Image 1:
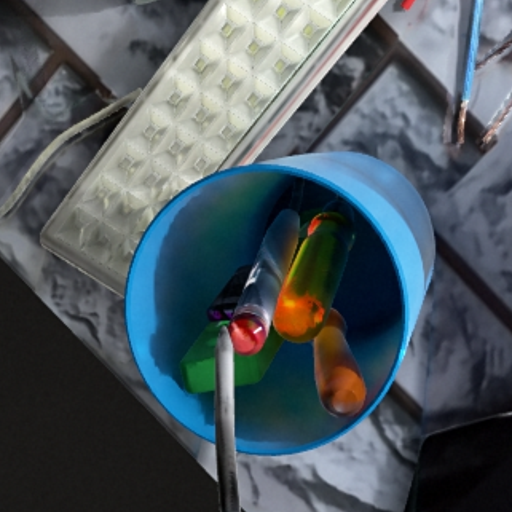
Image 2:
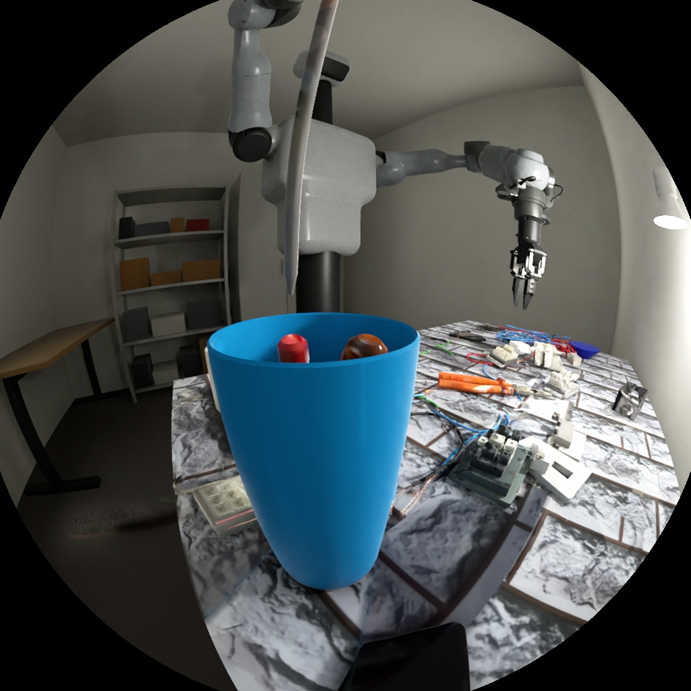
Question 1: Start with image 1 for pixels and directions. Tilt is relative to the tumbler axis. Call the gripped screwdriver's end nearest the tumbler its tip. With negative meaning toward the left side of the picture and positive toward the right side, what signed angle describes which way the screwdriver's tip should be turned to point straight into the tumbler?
+16°

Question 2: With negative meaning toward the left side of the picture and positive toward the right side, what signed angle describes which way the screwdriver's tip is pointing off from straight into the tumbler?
-16°

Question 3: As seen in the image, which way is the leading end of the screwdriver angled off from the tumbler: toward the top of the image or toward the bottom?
top

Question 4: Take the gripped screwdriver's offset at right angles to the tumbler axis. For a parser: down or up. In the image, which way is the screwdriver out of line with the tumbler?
down

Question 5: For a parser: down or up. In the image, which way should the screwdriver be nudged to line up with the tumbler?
up

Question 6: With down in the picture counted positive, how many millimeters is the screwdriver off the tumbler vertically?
1.8 mm

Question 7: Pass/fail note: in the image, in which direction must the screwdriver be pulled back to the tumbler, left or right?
Right

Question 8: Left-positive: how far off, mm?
8.5 mm
